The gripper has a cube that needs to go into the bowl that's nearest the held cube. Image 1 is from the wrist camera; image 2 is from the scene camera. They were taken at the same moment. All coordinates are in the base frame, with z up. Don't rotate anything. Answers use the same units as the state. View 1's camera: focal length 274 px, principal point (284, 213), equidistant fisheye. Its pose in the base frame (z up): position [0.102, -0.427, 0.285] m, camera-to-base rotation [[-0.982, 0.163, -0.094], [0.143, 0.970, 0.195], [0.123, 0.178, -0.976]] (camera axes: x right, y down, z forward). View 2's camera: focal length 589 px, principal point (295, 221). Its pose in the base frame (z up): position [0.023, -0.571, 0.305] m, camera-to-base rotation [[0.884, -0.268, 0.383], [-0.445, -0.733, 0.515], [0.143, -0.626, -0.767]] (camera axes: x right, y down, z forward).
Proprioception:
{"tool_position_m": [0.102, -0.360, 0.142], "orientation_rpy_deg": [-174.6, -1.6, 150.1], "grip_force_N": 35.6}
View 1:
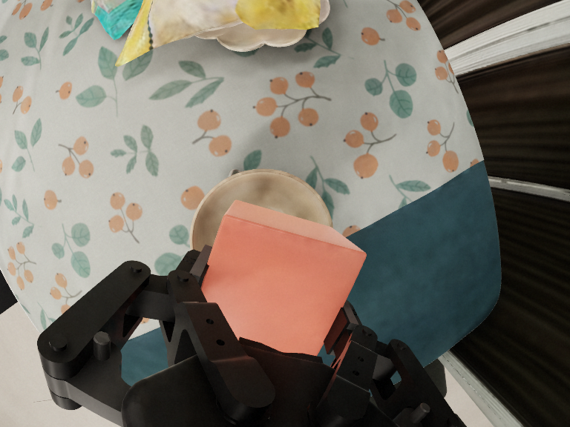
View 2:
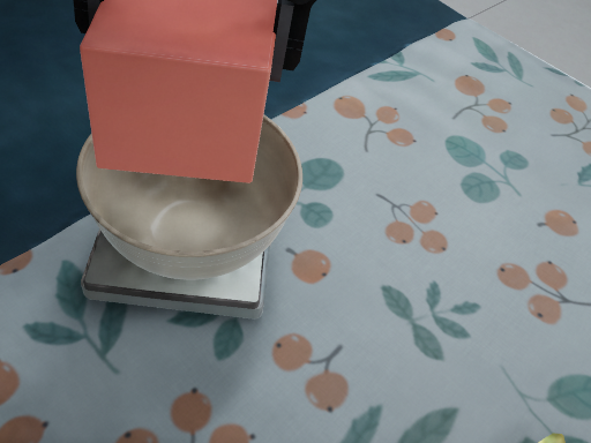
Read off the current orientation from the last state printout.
[-174.6, -1.6, 150.1]
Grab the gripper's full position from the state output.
[0.102, -0.360, 0.142]
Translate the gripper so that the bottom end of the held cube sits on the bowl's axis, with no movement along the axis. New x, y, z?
[0.102, -0.366, 0.142]
